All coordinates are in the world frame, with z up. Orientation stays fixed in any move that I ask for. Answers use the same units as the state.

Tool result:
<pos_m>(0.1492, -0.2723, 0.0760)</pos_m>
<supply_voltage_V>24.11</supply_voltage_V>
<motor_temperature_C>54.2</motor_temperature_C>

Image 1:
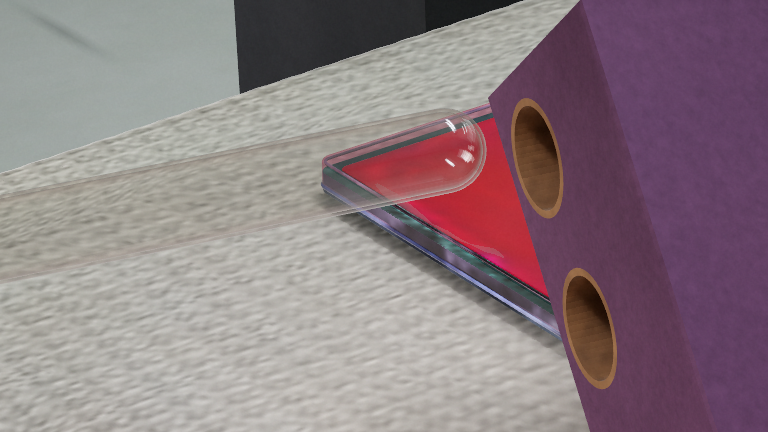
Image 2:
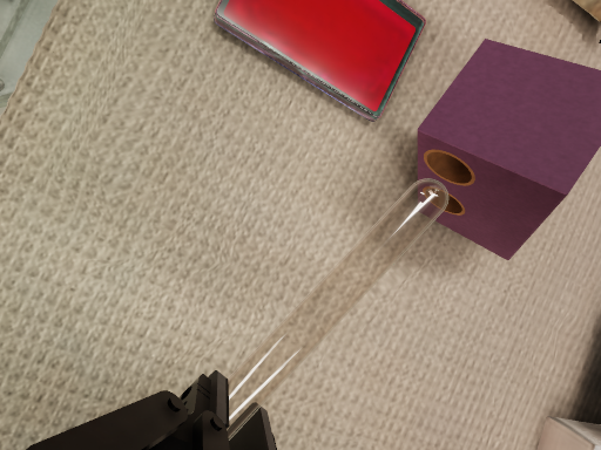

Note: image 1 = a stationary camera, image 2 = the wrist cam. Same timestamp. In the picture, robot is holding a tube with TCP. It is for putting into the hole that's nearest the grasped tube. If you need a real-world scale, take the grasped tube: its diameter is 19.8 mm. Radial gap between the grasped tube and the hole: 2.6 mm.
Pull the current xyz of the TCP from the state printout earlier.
(0.1492, -0.2723, 0.0760)
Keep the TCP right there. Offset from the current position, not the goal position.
(0.0000, 0.0000, 0.0000)
